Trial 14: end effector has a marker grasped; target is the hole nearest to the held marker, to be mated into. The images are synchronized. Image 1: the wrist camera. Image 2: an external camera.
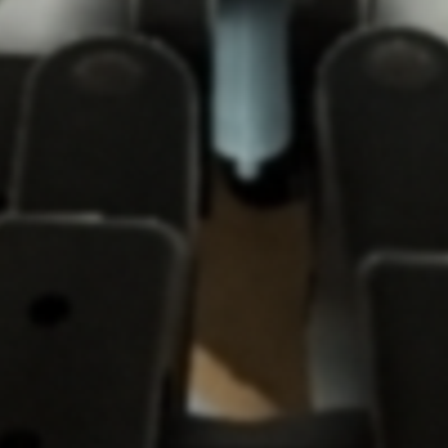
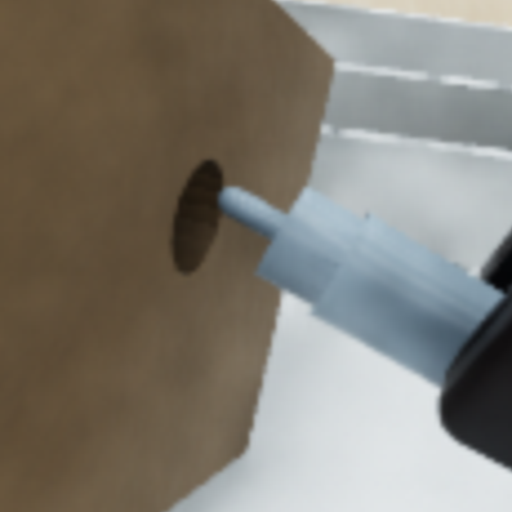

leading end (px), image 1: (248, 175)
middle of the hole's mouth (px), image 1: (266, 168)
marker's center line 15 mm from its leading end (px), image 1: (250, 77)
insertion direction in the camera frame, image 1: [-0.01, 0.51, 0.86]
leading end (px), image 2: (219, 193)
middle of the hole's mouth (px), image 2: (199, 217)
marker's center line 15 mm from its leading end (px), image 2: (357, 274)
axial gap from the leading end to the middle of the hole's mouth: 1 mm
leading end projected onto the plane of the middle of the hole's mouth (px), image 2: (208, 190)
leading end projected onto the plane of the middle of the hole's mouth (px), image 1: (248, 179)
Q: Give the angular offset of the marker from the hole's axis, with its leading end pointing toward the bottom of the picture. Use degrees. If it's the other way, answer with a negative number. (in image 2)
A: -17
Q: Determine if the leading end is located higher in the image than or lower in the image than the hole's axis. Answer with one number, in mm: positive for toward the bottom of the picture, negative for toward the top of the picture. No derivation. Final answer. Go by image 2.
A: -3
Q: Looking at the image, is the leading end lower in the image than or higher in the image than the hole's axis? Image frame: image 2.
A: higher
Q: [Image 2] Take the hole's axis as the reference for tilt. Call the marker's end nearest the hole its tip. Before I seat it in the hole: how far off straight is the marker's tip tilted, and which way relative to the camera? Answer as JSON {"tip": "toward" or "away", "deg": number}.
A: {"tip": "toward", "deg": 14}
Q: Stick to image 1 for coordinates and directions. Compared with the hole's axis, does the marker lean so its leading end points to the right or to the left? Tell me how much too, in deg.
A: 2° left
